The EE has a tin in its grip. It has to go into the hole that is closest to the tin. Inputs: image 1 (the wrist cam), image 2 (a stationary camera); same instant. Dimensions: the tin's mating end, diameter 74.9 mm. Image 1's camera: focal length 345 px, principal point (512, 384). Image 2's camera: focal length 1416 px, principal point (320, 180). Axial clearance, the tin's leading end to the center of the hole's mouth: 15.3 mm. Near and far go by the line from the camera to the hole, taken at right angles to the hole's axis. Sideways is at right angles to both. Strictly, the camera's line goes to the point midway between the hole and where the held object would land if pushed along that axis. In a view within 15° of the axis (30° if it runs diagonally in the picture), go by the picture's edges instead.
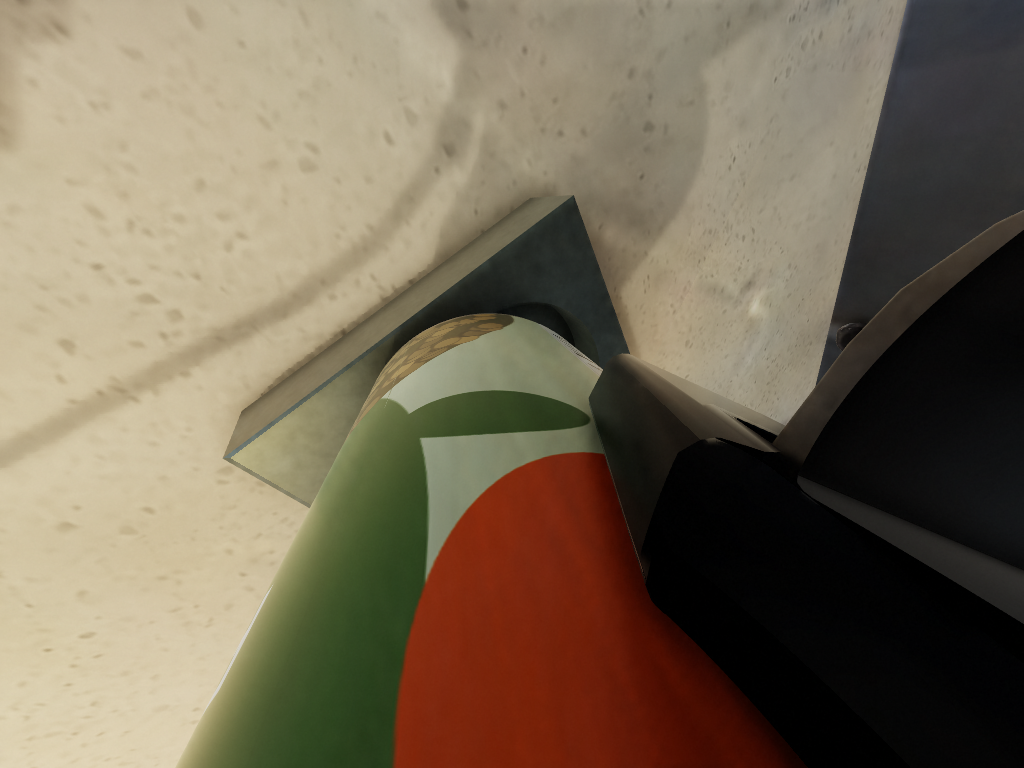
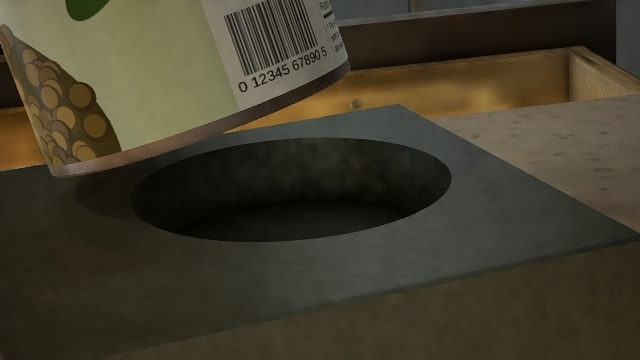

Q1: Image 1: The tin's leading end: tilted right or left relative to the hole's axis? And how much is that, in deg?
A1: Right, 10 degrees
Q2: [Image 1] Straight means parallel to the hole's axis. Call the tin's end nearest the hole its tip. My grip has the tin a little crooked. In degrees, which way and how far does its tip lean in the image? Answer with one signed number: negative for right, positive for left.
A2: -10°
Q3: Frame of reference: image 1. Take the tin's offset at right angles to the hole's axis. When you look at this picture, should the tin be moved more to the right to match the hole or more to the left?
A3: right
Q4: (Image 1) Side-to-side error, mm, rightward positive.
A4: -15 mm
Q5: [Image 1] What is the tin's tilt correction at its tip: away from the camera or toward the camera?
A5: The tip needs 13° toward the camera.
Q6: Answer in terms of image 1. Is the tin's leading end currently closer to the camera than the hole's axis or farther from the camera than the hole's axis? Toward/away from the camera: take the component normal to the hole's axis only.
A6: Closer
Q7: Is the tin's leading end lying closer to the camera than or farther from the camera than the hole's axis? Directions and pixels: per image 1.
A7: Closer
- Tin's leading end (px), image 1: (488, 426)
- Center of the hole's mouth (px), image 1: (522, 399)
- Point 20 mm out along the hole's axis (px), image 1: (548, 424)
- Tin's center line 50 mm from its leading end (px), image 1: (516, 548)
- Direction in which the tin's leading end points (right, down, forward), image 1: [-0.17, -0.37, 0.91]
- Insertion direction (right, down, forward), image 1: [-0.44, -0.40, 0.80]
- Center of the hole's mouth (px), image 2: (290, 184)
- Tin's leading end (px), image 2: (202, 120)
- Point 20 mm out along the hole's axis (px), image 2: (284, 102)
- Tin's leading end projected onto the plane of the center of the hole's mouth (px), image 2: (208, 181)
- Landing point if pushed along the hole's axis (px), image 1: (472, 405)
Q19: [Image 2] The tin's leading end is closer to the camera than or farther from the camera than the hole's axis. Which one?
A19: Farther
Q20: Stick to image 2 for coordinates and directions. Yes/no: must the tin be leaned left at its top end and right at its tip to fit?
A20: no
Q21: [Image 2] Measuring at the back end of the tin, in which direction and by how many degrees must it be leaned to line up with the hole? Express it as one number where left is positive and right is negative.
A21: -15°
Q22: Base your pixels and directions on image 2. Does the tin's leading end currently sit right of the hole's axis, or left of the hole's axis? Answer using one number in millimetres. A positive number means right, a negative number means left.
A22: -19
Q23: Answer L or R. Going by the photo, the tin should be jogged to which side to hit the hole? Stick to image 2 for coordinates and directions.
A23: R
